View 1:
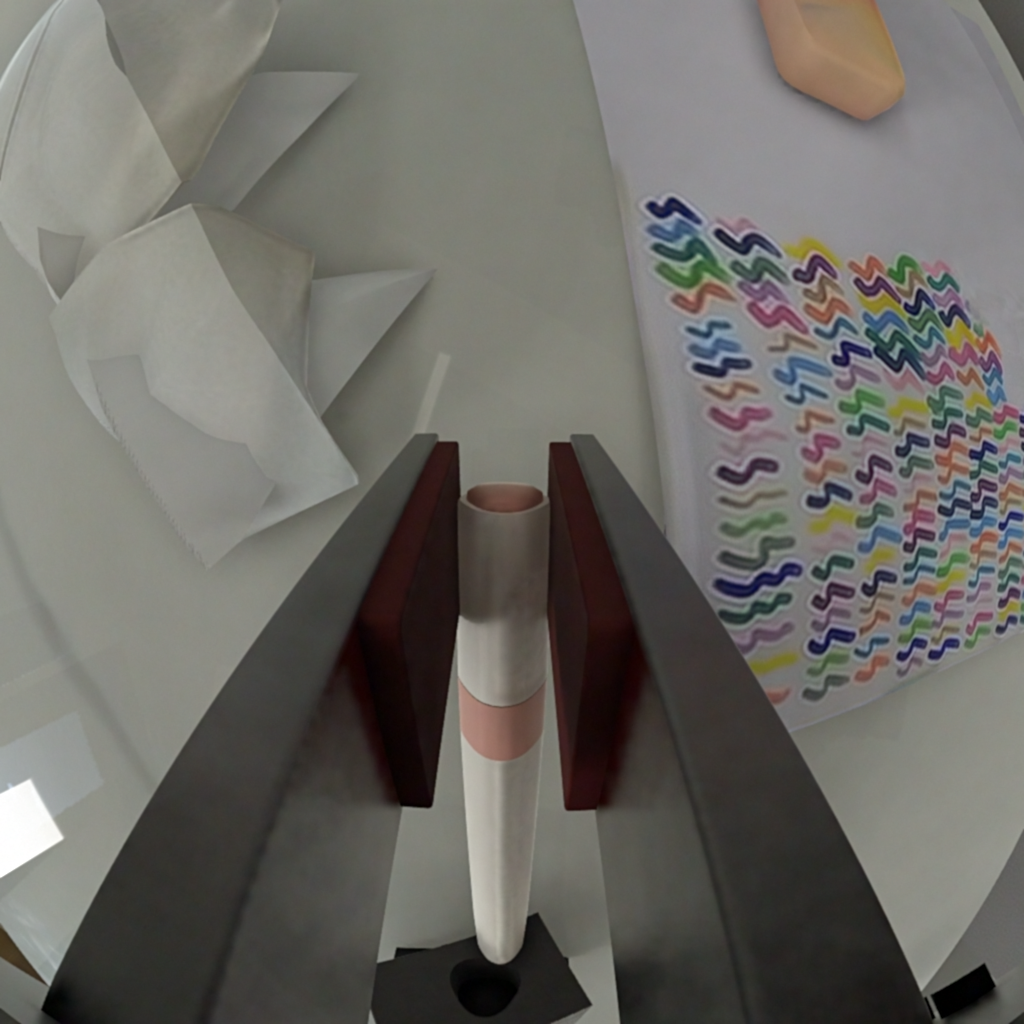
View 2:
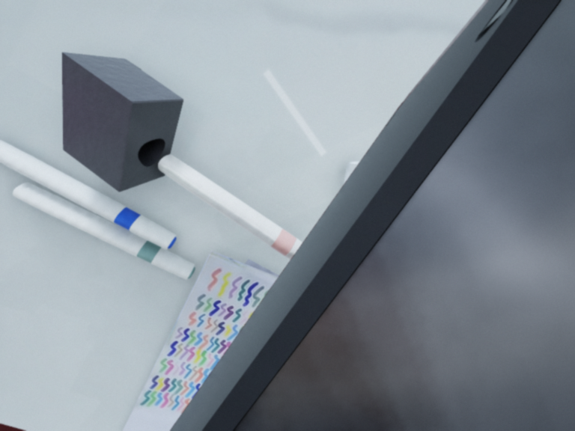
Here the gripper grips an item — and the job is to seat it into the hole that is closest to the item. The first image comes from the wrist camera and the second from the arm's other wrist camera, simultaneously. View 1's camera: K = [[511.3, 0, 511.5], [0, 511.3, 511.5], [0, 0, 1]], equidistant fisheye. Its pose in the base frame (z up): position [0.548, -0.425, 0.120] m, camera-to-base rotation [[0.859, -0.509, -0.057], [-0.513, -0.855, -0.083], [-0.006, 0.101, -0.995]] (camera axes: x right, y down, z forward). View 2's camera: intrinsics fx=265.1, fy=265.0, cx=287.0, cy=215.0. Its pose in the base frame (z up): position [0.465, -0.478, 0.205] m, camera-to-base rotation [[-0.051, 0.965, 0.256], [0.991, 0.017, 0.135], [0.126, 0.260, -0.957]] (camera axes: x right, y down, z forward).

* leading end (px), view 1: [500, 945]
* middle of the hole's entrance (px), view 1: [485, 984]
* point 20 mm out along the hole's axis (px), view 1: [482, 969]
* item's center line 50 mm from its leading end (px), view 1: [500, 850]
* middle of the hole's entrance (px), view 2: [151, 152]
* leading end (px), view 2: [163, 161]
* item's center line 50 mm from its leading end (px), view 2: [230, 207]
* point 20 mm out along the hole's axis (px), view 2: [178, 171]
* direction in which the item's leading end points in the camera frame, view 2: [-0.82, -0.56, -0.07]
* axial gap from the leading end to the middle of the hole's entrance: 1.2 mm
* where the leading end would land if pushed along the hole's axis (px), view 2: [162, 160]
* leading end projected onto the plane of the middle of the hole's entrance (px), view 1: [500, 946]

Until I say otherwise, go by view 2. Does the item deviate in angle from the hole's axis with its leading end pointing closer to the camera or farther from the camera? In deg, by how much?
closer, 9°

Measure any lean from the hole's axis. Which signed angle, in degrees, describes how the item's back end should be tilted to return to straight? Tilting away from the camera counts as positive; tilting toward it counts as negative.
-9°

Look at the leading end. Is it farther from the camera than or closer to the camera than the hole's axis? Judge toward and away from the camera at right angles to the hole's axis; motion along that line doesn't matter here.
farther

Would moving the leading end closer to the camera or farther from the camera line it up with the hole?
closer
